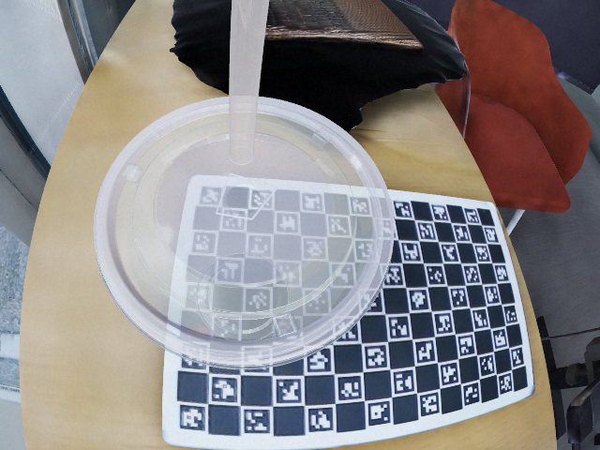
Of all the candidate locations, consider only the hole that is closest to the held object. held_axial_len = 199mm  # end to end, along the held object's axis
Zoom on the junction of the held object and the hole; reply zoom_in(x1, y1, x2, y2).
zoom_in(110, 40, 350, 280)
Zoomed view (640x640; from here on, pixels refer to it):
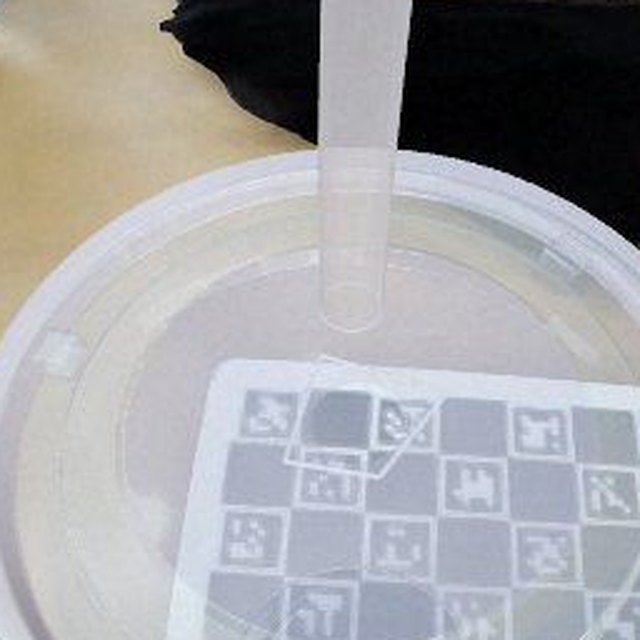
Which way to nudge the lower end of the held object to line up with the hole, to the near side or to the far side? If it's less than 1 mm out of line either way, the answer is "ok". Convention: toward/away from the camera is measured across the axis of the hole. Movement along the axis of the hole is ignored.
Far side
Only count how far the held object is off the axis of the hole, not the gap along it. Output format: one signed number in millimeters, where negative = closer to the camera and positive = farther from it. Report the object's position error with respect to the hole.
-3.5
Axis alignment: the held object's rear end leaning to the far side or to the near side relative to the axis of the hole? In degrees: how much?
0°
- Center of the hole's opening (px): x=362, y=408
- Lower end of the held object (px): x=351, y=307
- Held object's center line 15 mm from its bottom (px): x=355, y=187
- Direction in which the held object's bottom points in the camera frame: [-0.17, 0.45, 0.88]
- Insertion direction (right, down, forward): [-0.16, 0.45, 0.88]
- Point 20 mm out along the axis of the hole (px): x=363, y=297
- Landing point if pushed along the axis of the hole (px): x=352, y=433
